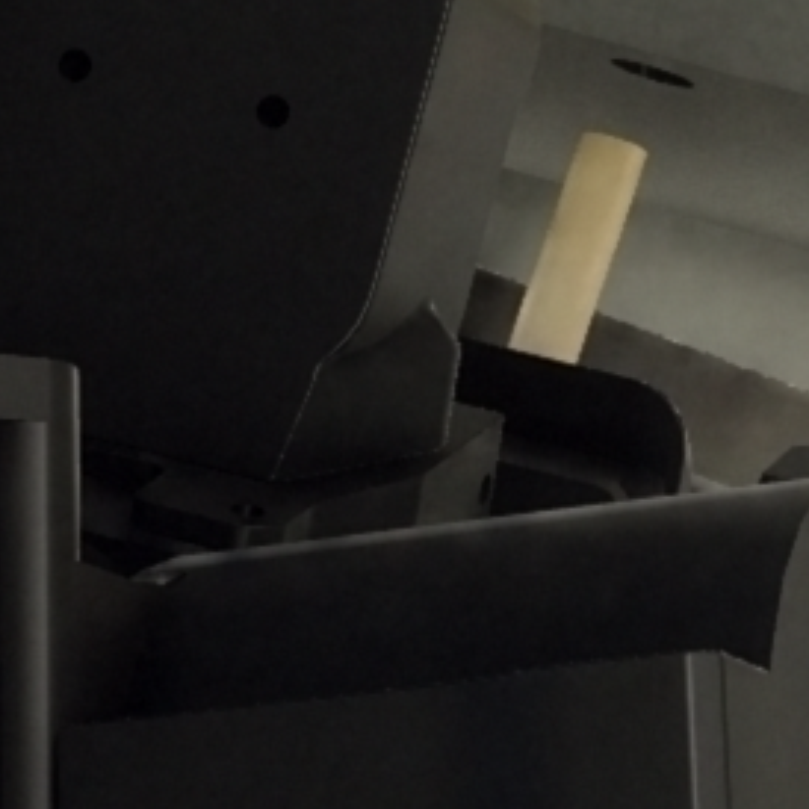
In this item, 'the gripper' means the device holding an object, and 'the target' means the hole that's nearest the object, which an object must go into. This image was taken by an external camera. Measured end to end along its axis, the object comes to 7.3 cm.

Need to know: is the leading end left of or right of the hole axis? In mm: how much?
Left, 1.8 mm
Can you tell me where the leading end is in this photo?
(614, 144)
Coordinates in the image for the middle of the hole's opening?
(652, 73)
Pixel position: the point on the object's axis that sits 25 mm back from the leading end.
(550, 331)
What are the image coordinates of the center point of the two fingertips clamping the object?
(506, 421)
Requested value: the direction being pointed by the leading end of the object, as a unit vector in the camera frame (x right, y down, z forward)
[0.29, -0.88, 0.37]
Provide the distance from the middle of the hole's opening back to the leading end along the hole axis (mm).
9.0 mm
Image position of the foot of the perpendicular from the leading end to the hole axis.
(630, 142)
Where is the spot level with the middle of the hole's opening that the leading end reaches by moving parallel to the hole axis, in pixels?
(636, 75)
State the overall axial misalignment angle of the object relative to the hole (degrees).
7 degrees
